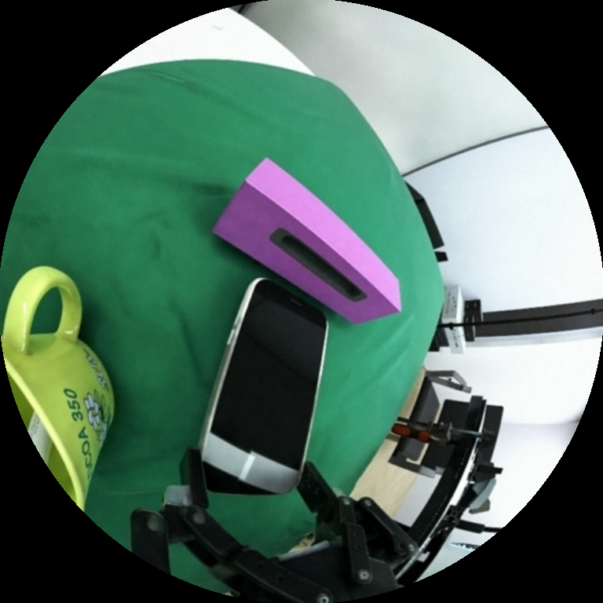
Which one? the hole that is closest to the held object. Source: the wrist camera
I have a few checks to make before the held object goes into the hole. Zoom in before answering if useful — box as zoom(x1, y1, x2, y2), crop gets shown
zoom(60, 233, 430, 603)
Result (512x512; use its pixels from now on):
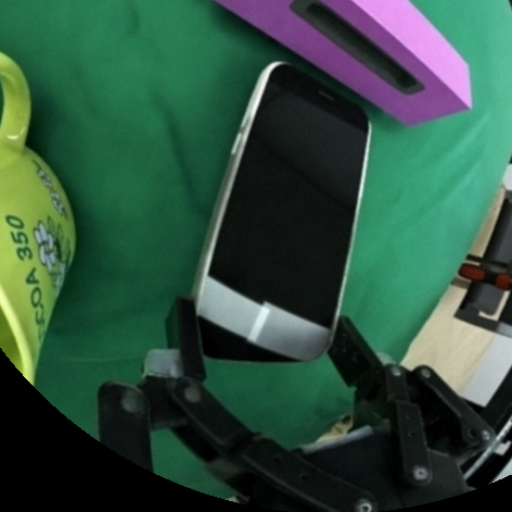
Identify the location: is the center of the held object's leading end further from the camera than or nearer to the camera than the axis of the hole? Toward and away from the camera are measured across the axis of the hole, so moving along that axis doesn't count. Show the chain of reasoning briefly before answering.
Leading end at (323, 88), hole at (365, 51)
Gap along the axis ≈ 9.8 mm
Pushed straight in, it lands at (327, 74)
Its miss has a component of 30.1 px further from the camera
Scale that way ≈ 1.09 px/mm
Offset = 30.1 / 1.09 = 27.6 mm
Answer: further
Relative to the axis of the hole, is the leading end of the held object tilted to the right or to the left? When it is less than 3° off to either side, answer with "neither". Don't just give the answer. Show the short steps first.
Leading end at (323, 88)
50 mm back along its center line: (302, 171)
If it were straight, that would be at (303, 171)
The difference has a component of 0.5 px to the left
At about 2.0 px/mm, that's 0.5 / 2.0 = 0.2 mm
Its back end leans asin(0.2 / 50) = 0° that way
Answer: neither
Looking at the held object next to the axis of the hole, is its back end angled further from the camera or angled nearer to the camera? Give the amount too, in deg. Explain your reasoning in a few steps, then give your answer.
If it were straight, the held object would be seen about 59° from end-on
It's seen about 58° from end-on
Its back end leans 59 - 58 = 1° nearer to the camera, so its leading end points further from the camera
Answer: 1° nearer
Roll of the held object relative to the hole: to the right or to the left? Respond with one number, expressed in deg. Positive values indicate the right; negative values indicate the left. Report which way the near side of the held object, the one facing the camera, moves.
-1
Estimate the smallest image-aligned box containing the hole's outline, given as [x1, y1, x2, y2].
[302, 3, 415, 88]
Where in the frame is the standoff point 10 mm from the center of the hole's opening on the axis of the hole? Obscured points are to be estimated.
(362, 67)
